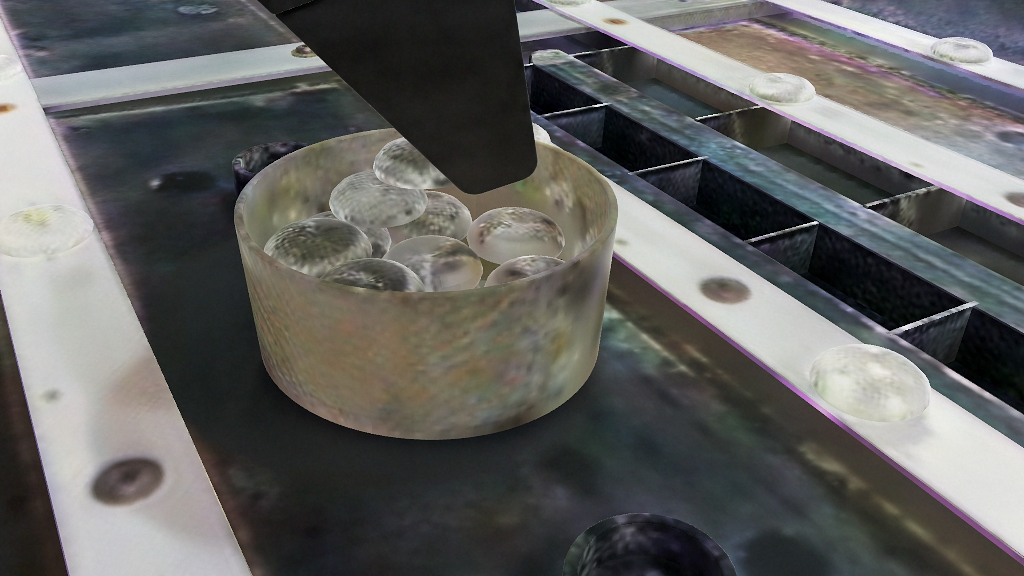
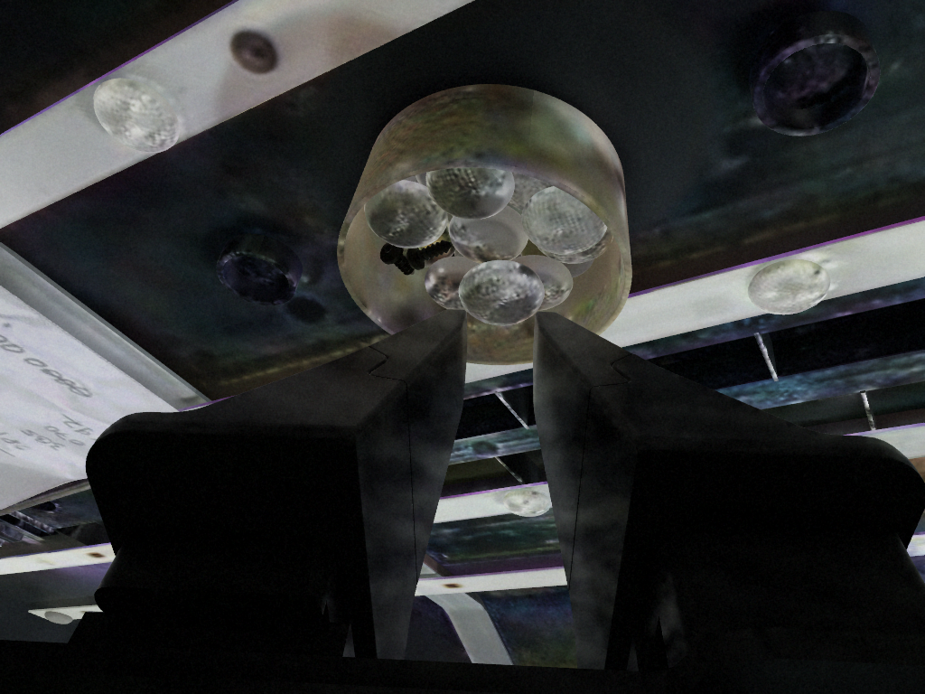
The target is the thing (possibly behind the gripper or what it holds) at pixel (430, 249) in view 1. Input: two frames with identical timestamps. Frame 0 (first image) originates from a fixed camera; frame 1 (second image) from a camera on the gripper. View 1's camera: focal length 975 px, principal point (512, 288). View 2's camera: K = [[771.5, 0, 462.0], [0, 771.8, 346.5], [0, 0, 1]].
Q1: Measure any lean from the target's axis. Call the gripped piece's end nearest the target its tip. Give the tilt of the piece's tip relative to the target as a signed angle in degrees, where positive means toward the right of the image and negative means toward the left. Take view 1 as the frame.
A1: +2°

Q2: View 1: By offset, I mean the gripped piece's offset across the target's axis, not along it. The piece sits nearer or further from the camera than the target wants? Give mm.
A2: Further, 3.9 mm.

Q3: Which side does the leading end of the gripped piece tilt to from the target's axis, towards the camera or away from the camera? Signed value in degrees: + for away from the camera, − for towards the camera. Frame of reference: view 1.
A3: -4

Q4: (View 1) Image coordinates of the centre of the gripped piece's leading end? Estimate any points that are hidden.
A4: (427, 170)

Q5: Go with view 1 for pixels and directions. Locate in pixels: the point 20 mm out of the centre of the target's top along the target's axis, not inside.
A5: (426, 123)

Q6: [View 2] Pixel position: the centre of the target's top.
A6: (486, 246)

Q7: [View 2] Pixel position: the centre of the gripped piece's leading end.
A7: (501, 289)

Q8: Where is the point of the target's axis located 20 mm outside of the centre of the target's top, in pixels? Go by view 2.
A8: (475, 326)

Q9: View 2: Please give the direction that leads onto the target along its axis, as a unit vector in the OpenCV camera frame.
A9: [0.12, -0.79, 0.60]

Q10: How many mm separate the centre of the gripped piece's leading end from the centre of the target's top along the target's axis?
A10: 11.1 mm

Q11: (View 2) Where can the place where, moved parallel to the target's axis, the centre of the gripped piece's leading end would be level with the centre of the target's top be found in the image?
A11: (506, 246)

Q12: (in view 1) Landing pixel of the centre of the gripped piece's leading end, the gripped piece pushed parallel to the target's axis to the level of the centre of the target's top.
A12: (429, 237)
